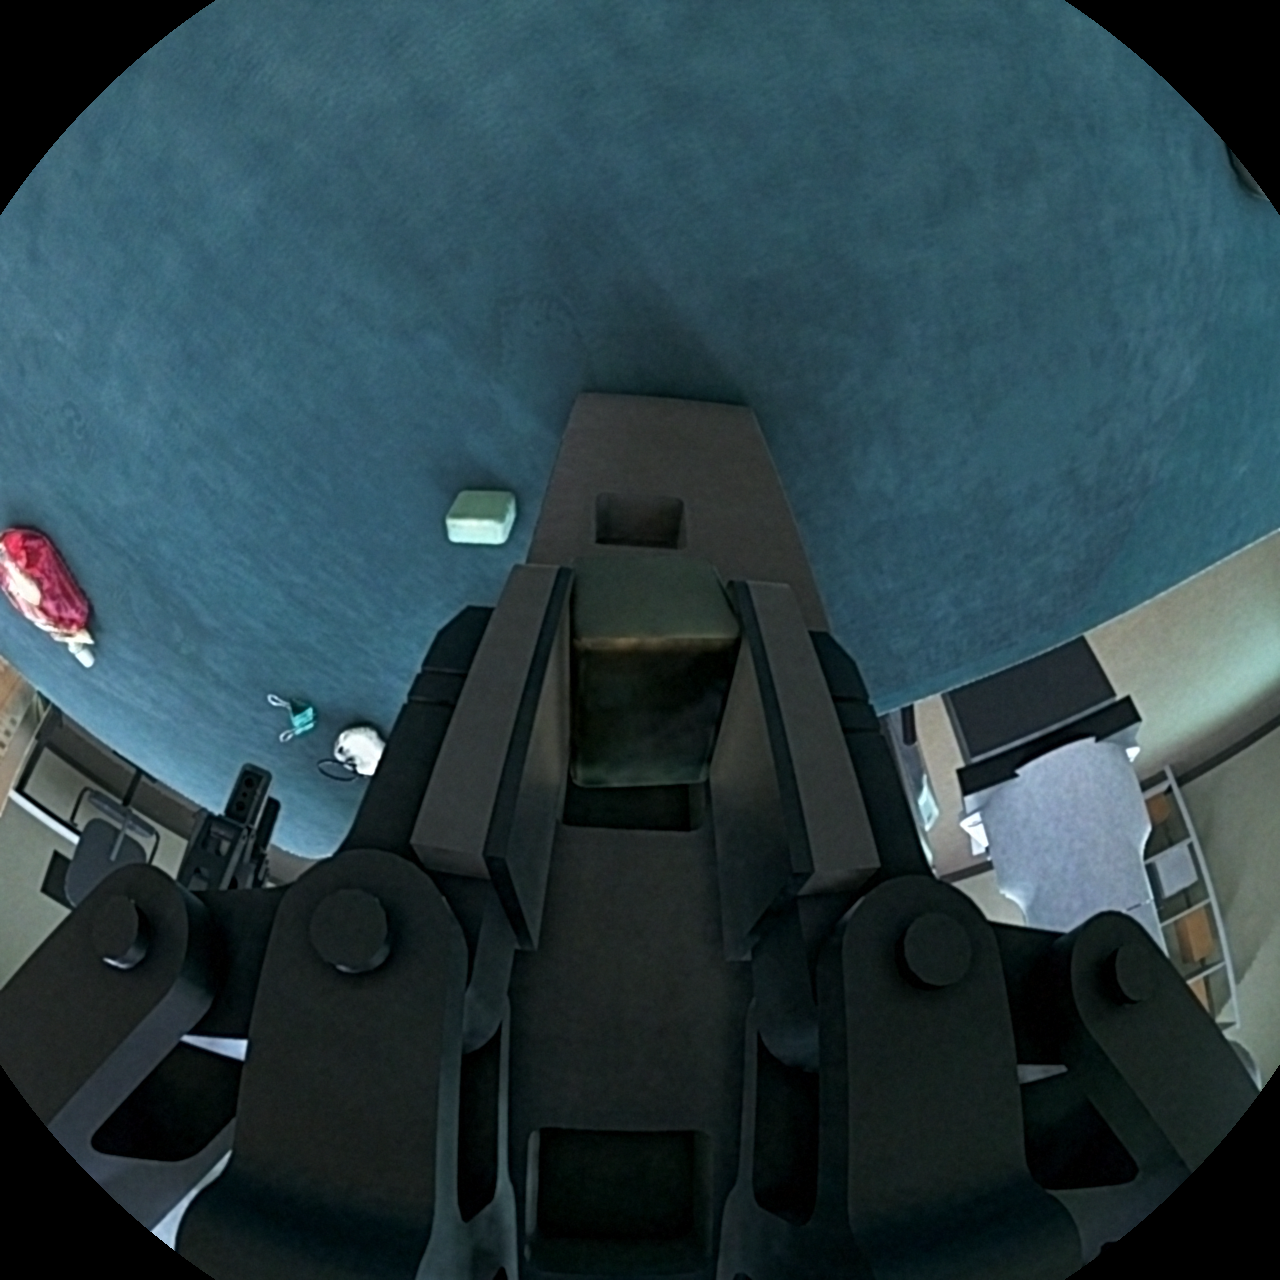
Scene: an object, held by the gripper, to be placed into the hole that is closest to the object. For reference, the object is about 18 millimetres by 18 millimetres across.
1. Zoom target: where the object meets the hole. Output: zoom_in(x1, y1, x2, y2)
zoom_in(440, 550, 780, 890)
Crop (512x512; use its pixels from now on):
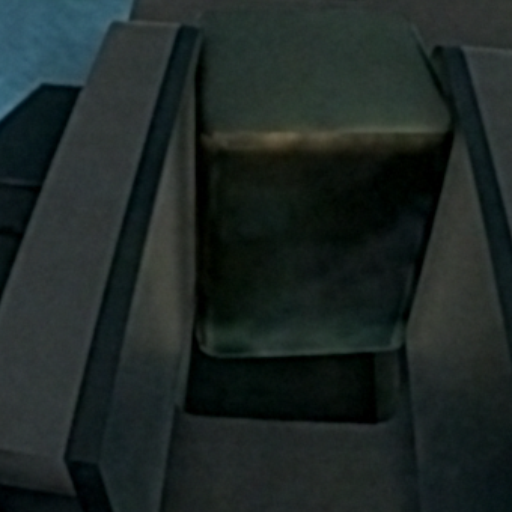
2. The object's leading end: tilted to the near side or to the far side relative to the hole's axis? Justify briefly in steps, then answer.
If it were straight, the object would be seen about 32° from end-on
It's seen about 43° from end-on
Its tail end leans 43 - 32 = 11° to the far side, so its leading end points to the near side
Final answer: Near side
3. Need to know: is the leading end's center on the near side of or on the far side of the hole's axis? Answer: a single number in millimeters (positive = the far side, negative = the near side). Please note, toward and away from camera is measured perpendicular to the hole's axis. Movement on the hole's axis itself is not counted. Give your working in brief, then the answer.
Leading end at (294, 279), hole at (289, 321)
Gap along the axis ≈ 7.7 mm
Pushed straight in, it lands at (289, 320)
Its miss has a component of 0.7 px to the far side
Scale that way ≈ 8.83 px/mm
Offset = 0.7 / 8.83 = 0.1 mm
Final answer: 0.1
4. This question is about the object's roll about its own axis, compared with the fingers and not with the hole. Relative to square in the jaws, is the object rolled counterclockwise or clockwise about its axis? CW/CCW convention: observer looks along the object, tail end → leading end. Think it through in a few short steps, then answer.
Across its leading end, its midline runs from (194, 281) to (391, 276)
Square in the fingers, that would run from (194, 272) to (392, 285)
So it's rolled about 8° counterclockwise
Final answer: Counterclockwise
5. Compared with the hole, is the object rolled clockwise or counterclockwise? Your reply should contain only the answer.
Counterclockwise
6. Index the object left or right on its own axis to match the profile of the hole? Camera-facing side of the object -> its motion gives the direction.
Left
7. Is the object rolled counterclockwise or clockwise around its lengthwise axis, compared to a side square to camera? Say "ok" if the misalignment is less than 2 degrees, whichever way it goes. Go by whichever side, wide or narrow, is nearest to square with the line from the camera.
Counterclockwise
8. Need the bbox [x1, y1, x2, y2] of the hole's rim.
[170, 227, 401, 424]
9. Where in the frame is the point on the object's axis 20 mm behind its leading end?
(315, 95)
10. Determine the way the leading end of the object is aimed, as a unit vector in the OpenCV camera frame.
[-0.08, 0.80, 0.59]
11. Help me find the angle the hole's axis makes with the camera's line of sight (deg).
29 degrees
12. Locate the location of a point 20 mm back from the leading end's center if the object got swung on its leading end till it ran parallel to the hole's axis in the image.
(313, 129)
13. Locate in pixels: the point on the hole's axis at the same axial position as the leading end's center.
(294, 280)
